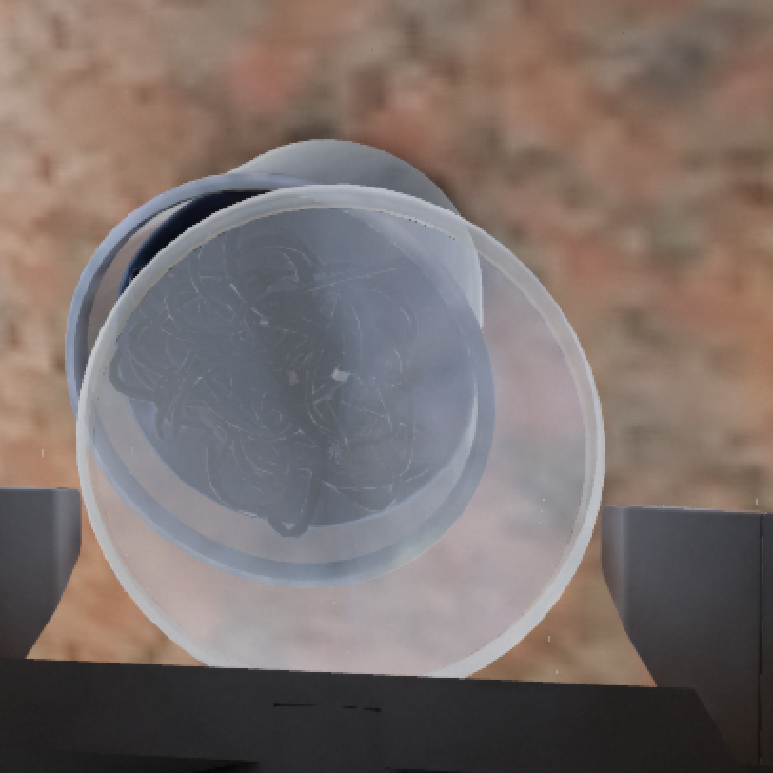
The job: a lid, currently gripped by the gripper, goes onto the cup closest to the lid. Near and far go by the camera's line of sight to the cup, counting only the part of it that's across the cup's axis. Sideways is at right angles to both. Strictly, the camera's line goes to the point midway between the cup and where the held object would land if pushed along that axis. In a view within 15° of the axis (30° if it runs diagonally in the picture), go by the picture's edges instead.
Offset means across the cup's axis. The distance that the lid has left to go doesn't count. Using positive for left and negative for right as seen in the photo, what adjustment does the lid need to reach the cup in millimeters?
+13.7 mm

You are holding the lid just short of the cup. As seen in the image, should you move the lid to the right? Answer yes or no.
No

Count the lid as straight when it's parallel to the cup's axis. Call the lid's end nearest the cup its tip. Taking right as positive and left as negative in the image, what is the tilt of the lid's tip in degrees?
-6°

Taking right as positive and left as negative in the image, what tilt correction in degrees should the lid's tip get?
6°

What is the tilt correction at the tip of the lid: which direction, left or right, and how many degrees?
Right, 6°

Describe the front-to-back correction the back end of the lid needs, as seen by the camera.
Leaning away from the camera

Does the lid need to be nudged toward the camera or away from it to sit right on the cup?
Away from it

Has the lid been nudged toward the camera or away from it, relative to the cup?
Toward it
